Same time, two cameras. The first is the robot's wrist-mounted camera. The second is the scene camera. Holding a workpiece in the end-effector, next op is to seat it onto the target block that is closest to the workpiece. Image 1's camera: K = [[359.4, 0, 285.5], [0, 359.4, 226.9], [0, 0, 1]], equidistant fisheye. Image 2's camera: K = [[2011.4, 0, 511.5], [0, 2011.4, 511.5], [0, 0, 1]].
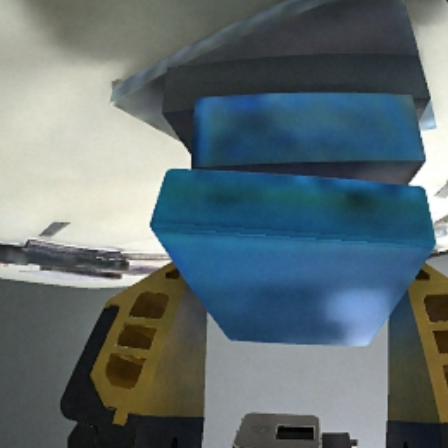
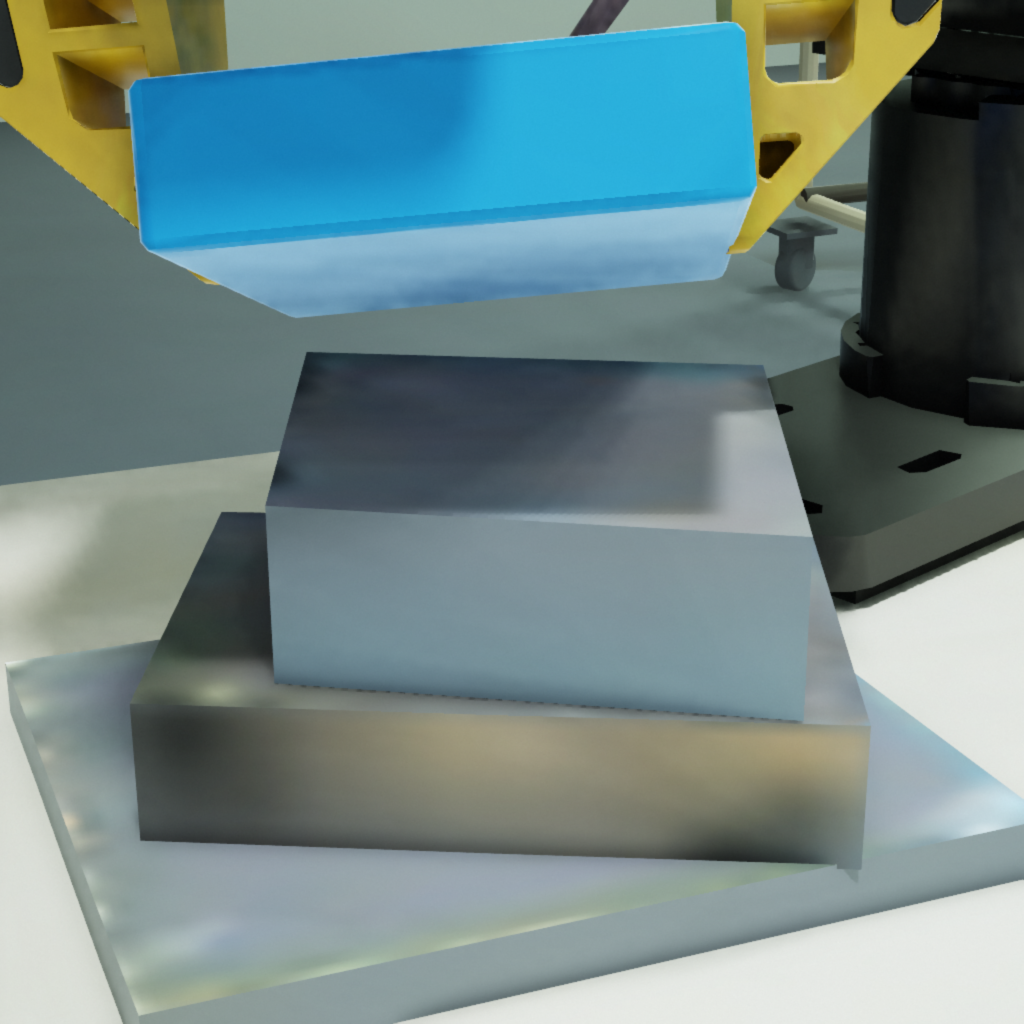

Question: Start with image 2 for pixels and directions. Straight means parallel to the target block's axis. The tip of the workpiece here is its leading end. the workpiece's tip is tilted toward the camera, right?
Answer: yes

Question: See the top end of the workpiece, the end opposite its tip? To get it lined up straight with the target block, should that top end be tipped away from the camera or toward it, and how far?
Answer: Toward the camera, 20 degrees.

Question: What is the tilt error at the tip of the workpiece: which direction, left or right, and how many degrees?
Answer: Right, 4°

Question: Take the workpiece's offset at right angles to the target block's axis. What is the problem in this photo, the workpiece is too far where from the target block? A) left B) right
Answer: A

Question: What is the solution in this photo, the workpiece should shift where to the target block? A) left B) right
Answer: B

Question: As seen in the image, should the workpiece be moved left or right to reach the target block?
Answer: Right
